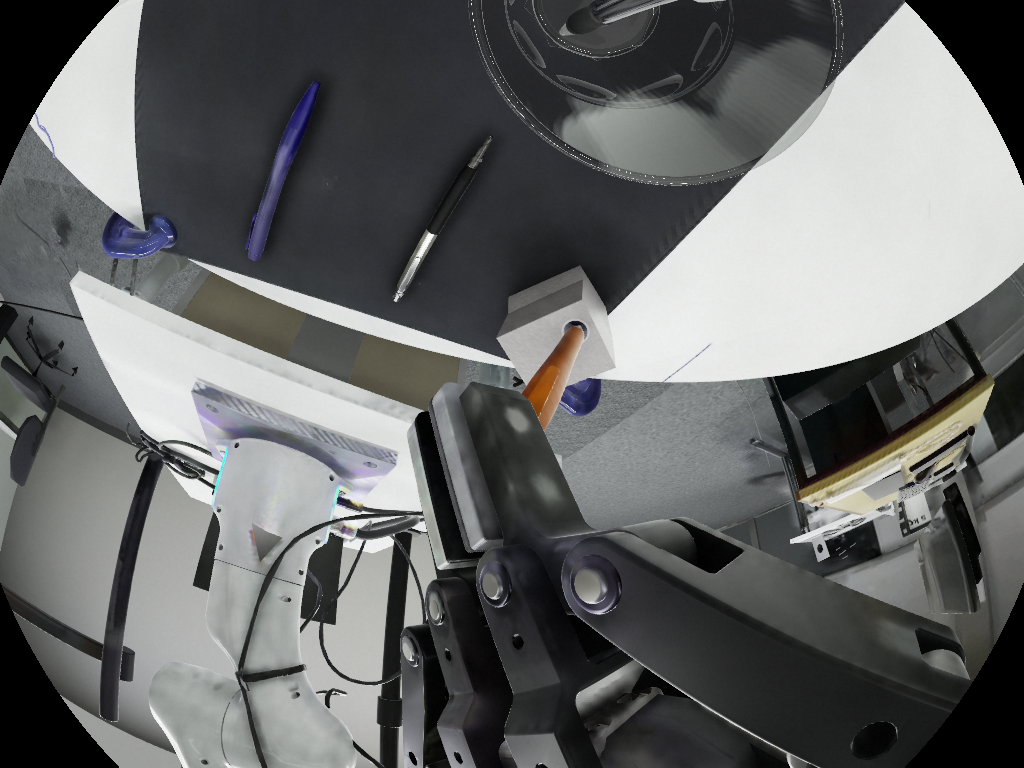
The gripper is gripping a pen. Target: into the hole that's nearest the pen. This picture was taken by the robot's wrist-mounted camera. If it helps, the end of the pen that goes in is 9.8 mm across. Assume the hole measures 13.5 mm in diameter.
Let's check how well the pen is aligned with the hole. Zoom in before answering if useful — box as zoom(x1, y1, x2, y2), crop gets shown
zoom(530, 280, 630, 380)
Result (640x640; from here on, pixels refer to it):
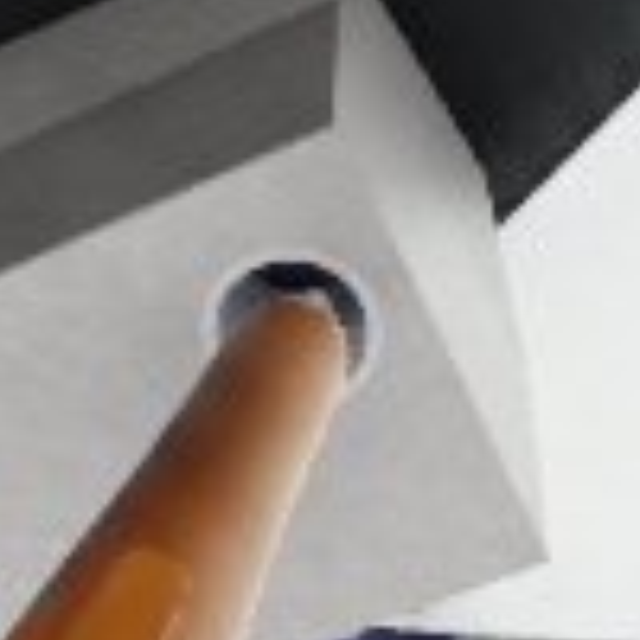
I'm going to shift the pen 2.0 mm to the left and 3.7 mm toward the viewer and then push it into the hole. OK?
No. That move goes the wrong way. Tilt the pen's tail end 7° to the right and 10° away from the viewer, pivoting on its leading end. Move the pen 2.0 mm to the left and 3.7 mm away from the viewer. Then push it straight in.
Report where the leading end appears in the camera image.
(316, 304)
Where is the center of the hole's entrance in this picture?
(291, 331)
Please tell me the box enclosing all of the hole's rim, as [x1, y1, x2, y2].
[214, 260, 368, 401]
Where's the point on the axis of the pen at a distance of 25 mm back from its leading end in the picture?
(273, 383)
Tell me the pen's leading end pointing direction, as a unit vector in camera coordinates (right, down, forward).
[0.30, -0.38, 0.88]
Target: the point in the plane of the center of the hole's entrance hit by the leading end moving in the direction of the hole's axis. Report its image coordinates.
(316, 294)
